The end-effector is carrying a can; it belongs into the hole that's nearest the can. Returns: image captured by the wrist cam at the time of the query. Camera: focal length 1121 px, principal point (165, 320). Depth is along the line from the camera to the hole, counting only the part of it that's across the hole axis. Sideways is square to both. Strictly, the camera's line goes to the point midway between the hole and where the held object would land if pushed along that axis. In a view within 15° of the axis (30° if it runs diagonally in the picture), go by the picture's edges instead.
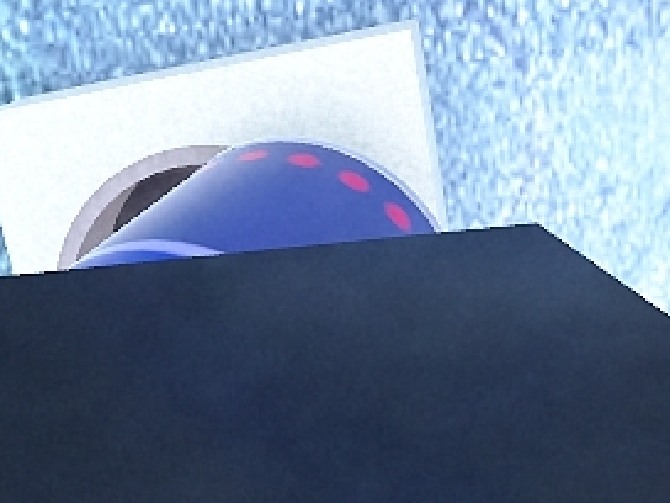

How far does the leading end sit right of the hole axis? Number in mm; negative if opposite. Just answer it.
15.1
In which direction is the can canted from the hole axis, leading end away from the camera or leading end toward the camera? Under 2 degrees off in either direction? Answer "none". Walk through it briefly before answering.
If it were straight, the can would be seen about 19° from end-on
It's seen about 33° from end-on
Its rear end leans 33 - 19 = 14° away from the camera, so its leading end points toward the camera
=> Toward
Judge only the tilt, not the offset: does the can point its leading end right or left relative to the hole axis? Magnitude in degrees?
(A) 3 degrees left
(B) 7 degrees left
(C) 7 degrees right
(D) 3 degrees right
C
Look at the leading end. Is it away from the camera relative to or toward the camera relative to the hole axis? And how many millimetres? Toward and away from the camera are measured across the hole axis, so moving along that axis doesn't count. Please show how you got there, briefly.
Leading end at (304, 289), hole at (211, 311)
Gap along the axis ≈ 13.6 mm
Pushed straight in, it lands at (313, 271)
Its miss has a component of 85.9 px toward the camera
Scale that way ≈ 4.2 px/mm
Offset = 85.9 / 4.2 = 20.5 mm
=> 20.5 mm toward
